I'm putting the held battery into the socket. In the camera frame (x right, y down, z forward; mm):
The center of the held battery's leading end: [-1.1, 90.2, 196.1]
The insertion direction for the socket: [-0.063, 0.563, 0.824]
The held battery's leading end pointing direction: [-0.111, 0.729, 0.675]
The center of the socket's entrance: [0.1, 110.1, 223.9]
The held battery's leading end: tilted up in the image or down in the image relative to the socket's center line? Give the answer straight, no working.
Down
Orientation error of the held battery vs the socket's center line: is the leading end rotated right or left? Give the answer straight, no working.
Left
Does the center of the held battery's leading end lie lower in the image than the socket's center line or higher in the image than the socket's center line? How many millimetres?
1 mm higher
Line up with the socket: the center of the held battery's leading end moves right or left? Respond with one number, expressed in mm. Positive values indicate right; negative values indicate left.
3
